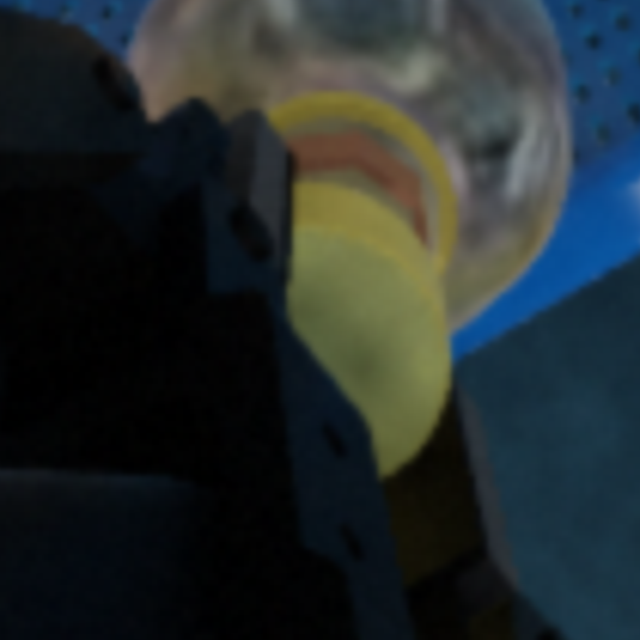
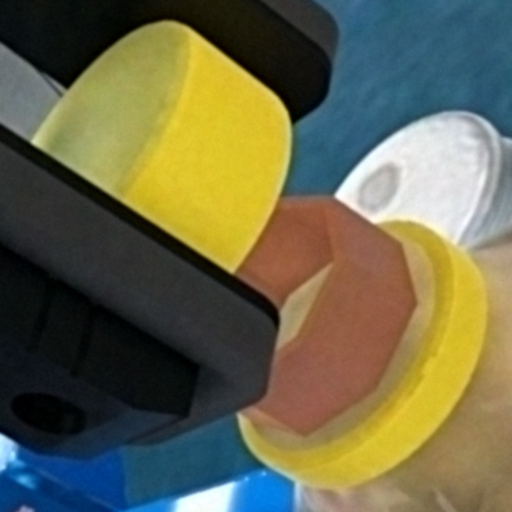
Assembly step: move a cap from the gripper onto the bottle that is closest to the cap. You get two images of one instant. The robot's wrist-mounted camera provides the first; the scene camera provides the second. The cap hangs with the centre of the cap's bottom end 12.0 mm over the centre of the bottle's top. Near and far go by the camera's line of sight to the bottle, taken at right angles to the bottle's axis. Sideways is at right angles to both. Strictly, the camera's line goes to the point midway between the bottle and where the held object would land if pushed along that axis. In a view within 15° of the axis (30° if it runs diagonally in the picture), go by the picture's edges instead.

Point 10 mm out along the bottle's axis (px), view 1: (331, 286)
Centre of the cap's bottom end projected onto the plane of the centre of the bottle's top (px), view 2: (275, 283)
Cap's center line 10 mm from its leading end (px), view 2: (106, 170)
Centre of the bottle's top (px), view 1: (334, 252)
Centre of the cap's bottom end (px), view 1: (311, 305)
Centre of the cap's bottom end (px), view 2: (185, 225)

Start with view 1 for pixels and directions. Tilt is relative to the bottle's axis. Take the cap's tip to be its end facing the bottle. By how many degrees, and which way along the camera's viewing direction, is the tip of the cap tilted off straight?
2° toward the camera

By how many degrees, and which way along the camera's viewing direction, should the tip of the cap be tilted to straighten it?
2° away from the camera
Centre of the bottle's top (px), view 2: (257, 291)
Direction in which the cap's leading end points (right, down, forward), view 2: [0.81, 0.48, 0.34]
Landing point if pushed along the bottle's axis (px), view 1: (315, 263)
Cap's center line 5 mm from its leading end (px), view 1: (309, 326)
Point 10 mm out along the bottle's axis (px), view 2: (183, 244)

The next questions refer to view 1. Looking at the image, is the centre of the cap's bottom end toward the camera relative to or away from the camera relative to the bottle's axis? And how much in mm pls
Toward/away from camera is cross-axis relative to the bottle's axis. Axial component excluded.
Away, 1.6 mm
